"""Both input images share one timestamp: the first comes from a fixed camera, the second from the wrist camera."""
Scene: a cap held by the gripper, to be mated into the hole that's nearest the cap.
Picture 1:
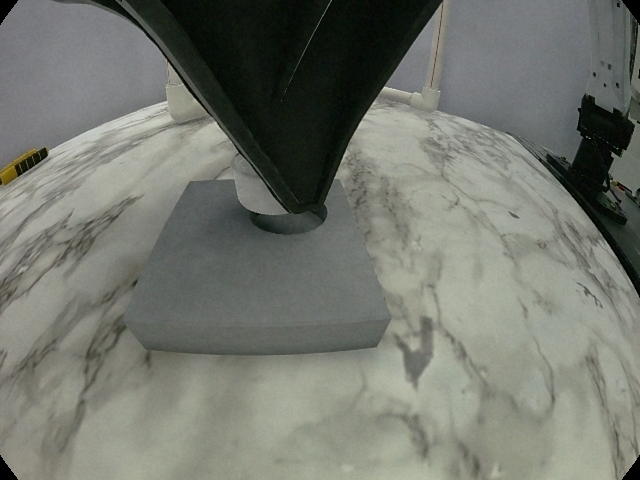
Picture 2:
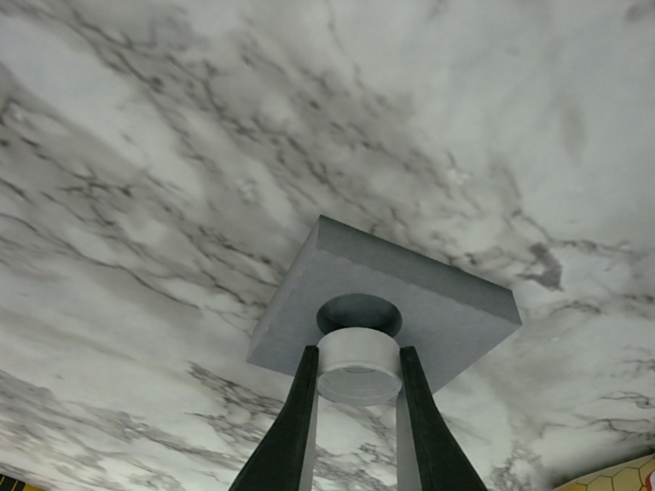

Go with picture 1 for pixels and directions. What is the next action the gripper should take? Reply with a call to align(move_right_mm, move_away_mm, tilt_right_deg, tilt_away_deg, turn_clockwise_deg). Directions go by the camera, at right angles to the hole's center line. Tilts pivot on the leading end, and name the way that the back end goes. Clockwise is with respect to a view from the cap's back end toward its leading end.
align(3.9, 1.9, 3, 2, 0)
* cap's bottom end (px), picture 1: (277, 192)
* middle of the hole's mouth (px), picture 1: (287, 209)
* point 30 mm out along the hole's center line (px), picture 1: (289, 137)
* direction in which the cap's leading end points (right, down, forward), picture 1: [-0.03, 0.74, 0.67]
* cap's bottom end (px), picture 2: (358, 348)
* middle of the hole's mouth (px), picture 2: (358, 321)
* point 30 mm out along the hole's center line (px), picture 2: (357, 396)
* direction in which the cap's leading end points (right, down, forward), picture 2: [0.06, -0.73, 0.68]
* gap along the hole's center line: 8.9 mm
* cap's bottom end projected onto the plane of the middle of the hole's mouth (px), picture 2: (358, 328)
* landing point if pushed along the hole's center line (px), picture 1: (278, 212)

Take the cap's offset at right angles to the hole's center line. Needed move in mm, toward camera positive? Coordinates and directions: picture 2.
4.3 mm
